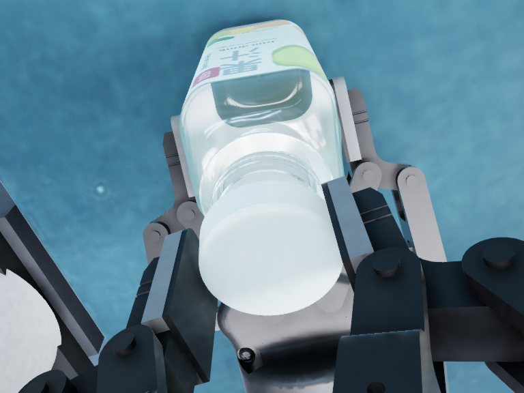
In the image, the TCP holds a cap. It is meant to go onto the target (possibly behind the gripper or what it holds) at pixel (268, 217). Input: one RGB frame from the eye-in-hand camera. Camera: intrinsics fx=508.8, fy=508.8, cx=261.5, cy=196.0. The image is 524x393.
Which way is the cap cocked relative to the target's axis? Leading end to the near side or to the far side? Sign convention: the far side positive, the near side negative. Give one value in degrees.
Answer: -6
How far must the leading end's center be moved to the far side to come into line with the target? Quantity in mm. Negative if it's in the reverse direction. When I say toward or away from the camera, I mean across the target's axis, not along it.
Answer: 0
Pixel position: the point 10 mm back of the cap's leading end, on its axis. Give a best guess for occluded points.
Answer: (271, 262)
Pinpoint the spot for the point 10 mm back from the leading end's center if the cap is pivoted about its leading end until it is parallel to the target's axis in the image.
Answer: (270, 259)
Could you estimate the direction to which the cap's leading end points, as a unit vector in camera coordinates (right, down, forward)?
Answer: [-0.05, -0.55, 0.83]
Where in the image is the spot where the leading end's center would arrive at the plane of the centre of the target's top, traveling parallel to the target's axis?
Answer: (268, 218)
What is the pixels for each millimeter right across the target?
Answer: 3.3
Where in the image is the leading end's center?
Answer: (269, 238)
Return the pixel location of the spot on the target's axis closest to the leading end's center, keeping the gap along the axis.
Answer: (269, 238)
